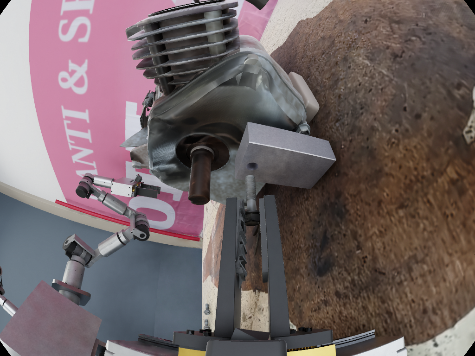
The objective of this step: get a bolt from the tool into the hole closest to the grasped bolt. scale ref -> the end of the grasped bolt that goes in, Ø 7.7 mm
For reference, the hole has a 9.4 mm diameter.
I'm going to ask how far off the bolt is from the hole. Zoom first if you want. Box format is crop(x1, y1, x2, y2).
crop(200, 150, 300, 250)
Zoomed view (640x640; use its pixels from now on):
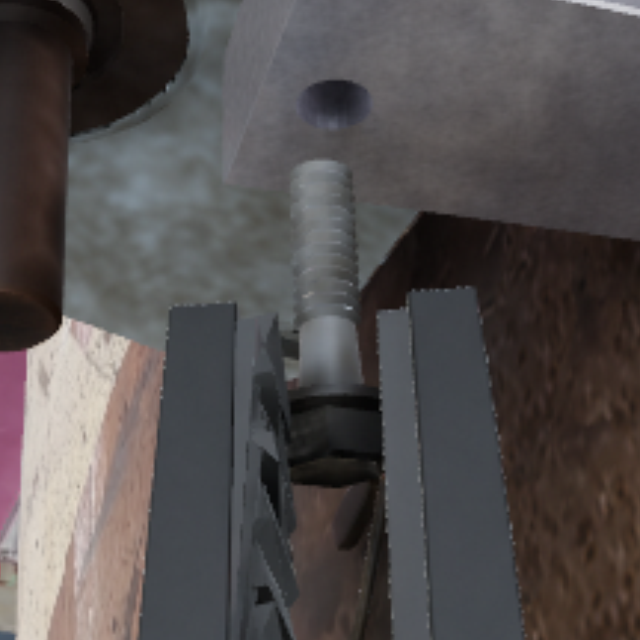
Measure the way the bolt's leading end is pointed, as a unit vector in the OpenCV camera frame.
[-0.01, -0.85, 0.53]
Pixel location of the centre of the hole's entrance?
(334, 105)
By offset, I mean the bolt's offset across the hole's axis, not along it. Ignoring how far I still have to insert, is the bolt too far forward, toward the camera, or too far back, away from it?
It's too far back.
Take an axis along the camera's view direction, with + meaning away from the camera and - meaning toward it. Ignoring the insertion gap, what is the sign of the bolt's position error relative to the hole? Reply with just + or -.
+
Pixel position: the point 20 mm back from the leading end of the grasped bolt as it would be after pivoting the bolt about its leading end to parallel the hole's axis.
(327, 322)
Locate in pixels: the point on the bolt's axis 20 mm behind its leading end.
(328, 328)
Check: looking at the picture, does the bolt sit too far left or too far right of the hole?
Too far left
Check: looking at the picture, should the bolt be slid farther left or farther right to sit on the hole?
Farther right
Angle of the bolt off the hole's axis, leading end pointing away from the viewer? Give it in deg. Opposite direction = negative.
-4.3
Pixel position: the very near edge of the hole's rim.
(332, 79)
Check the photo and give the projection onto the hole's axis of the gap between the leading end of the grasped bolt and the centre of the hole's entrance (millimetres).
8
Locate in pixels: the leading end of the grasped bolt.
(320, 177)
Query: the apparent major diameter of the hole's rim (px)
78
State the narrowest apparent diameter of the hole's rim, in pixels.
50
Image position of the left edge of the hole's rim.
(295, 107)
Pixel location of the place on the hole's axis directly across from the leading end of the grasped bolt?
(337, 156)
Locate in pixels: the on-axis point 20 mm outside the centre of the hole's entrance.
(342, 242)
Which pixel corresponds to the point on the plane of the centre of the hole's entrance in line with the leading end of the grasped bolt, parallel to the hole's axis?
(318, 125)
